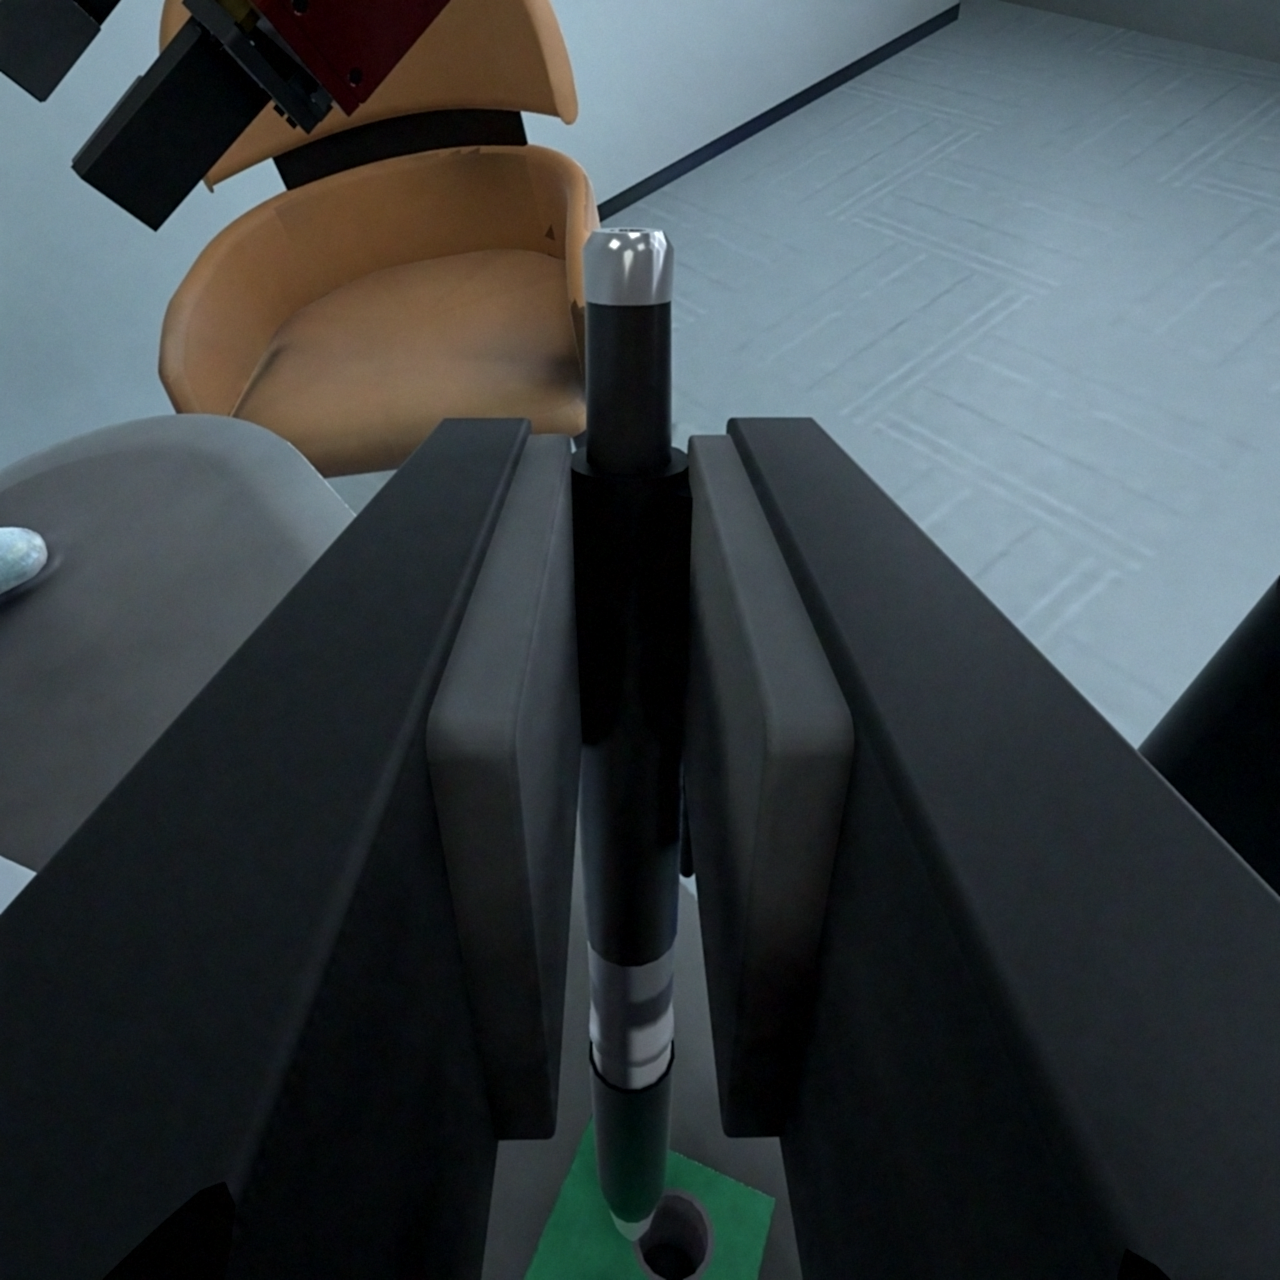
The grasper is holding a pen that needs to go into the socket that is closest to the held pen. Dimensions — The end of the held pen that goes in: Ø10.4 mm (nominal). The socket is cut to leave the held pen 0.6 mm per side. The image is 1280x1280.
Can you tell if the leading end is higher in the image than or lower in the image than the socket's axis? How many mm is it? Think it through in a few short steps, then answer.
Leading end at [632, 1232], socket at [673, 1236]
Gap along the axis ≈ 4.2 mm
Pushed straight in, it lands at [632, 1239]
Its miss has a component of 3.3 px down in the image
Scale that way ≈ 7.42 px/mm
Offset = 3.3 / 7.42 = 0.4 mm
So: Lower, 0.4 mm

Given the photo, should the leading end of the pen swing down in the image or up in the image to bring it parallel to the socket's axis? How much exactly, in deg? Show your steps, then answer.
Leading end at [632, 1232]
50 mm back along its center line: [631, 1058]
If it were straight, that would be at [639, 1113]
The difference has a component of 56.3 px up in the image
At about 8.67 px/mm, that's 56.3 / 8.67 = 6.5 mm
Its back end leans asin(6.5 / 50) = 7° that way, so its leading end points down in the image
So: Up, 7°

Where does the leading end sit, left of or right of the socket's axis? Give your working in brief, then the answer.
Leading end at [632, 1232], socket at [673, 1236]
Gap along the axis ≈ 4.2 mm
Pushed straight in, it lands at [632, 1239]
Its miss has a component of 40.9 px left
Scale that way ≈ 6.01 px/mm
Offset = 40.9 / 6.01 = 6.8 mm
So: Left

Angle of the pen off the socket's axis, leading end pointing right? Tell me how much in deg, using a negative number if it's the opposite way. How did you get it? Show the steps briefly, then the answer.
Leading end at [632, 1232]
50 mm back along its center line: [631, 1058]
If it were straight, that would be at [639, 1113]
The difference has a component of 7.5 px left
At about 8.01 px/mm, that's 7.5 / 8.01 = 0.9 mm
Its back end leans asin(0.9 / 50) = 1° that way, so its leading end points right
So: 1

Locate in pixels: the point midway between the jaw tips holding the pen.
[629, 592]

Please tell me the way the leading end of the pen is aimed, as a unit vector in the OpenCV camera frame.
[0.00, 0.85, 0.53]

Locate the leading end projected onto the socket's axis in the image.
[674, 1229]

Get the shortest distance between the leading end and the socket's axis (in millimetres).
6.8 mm
